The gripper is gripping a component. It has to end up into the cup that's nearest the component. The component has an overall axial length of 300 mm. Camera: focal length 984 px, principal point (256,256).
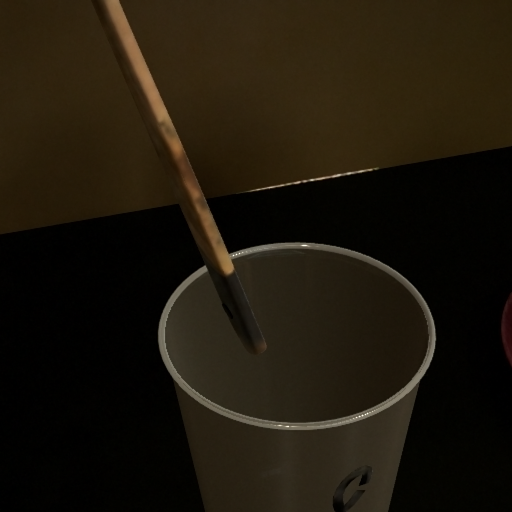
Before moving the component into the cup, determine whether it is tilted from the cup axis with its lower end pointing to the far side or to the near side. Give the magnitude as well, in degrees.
9° to the far side
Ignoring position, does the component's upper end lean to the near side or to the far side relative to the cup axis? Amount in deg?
9° to the near side
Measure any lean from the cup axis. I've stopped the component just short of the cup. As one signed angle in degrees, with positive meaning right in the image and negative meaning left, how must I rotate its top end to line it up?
13°
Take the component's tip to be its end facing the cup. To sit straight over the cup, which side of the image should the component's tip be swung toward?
Left
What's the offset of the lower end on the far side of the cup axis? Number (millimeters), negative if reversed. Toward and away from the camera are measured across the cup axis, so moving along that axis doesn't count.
-12.3
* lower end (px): (254,346)
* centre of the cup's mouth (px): (296,324)
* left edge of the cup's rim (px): (164,325)
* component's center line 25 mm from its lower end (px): (235,299)
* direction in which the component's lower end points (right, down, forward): [0.25, 0.67, 0.70]
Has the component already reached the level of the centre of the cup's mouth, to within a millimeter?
yes
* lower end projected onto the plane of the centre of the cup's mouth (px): (254,348)
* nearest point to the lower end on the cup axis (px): (296,322)
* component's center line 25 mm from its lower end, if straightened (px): (252,290)
